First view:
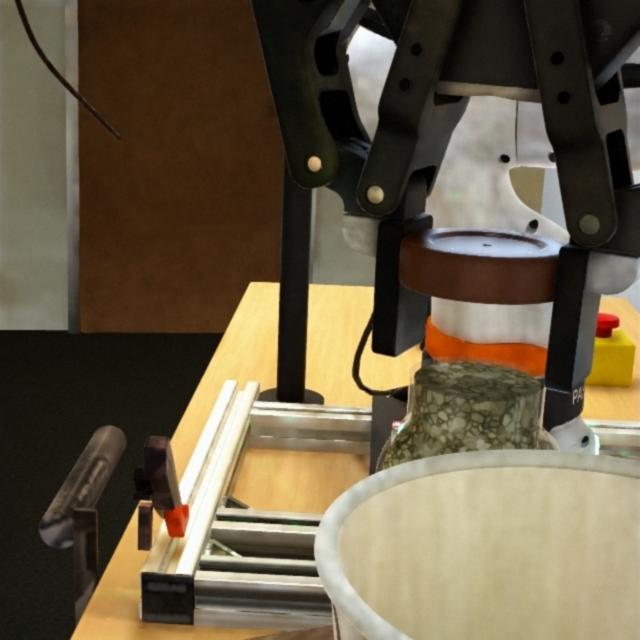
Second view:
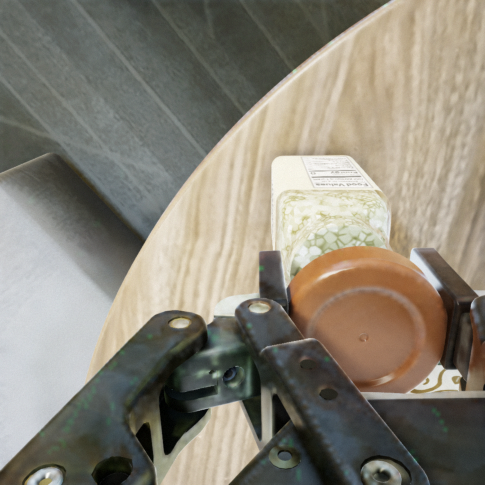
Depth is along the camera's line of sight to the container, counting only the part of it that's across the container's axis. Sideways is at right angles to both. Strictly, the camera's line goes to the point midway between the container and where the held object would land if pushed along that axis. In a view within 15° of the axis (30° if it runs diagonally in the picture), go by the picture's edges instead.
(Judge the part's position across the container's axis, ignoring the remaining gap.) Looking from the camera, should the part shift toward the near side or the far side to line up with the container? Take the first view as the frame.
Far side
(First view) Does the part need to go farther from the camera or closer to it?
Farther from the camera, by 2.2 mm.
